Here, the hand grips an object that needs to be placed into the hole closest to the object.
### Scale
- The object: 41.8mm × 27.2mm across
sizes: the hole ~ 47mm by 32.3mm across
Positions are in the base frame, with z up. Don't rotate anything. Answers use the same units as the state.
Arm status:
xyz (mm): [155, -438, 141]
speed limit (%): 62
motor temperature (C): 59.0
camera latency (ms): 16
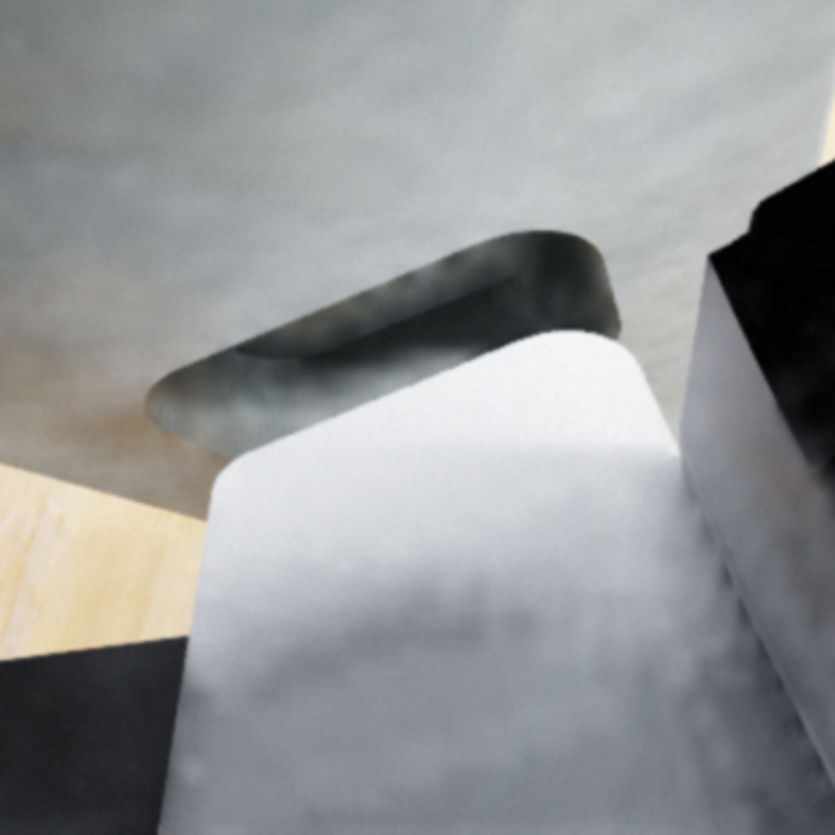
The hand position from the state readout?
[155, -438, 141]

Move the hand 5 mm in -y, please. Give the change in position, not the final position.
[0, -5, 0]
